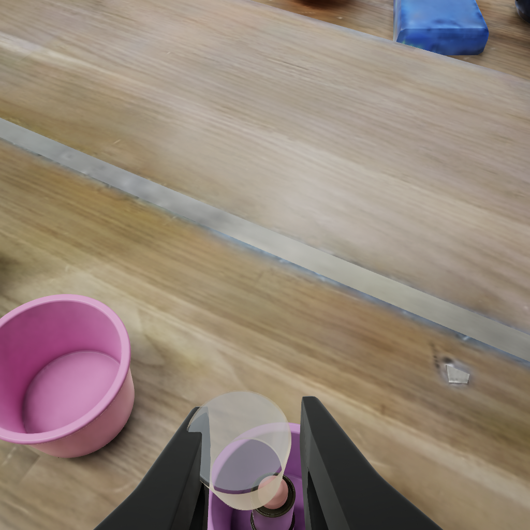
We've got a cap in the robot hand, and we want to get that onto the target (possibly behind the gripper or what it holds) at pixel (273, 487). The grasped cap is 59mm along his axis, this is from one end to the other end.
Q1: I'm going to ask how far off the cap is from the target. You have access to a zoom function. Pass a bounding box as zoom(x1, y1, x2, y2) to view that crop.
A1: zoom(180, 380, 330, 530)
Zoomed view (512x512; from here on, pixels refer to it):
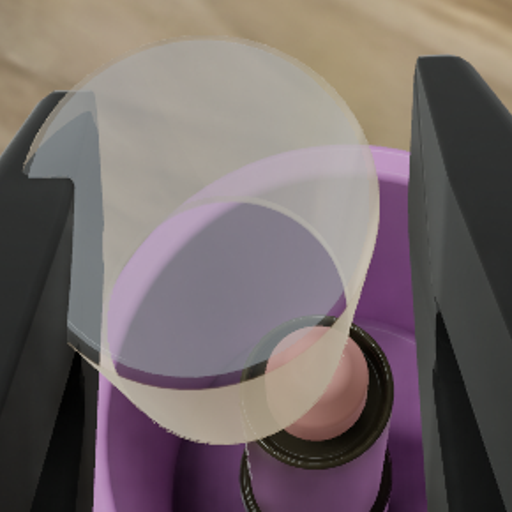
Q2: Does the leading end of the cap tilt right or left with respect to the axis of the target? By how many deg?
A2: 1 degree left
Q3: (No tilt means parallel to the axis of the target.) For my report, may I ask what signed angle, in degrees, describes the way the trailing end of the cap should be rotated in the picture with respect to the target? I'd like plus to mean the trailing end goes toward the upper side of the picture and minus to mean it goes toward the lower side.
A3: +9°
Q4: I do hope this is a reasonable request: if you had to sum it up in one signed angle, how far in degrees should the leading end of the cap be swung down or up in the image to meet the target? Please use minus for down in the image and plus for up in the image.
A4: -9°
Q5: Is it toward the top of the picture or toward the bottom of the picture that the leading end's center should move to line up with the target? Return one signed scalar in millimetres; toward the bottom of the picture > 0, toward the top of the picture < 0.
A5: -3.8
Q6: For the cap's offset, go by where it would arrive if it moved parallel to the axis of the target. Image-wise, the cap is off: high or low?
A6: Low
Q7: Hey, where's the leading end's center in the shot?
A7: (227, 319)
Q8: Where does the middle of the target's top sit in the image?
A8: (316, 365)
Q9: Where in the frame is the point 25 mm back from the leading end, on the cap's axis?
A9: (222, 279)
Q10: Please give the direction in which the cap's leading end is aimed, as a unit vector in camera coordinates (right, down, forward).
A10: [-0.02, 0.47, 0.88]
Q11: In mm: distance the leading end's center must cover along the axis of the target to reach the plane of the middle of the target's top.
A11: Unclear from nearly end-on: roughly 21 to 41 mm. A look from the side would settle it.
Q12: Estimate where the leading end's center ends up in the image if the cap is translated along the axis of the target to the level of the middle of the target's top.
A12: (235, 407)
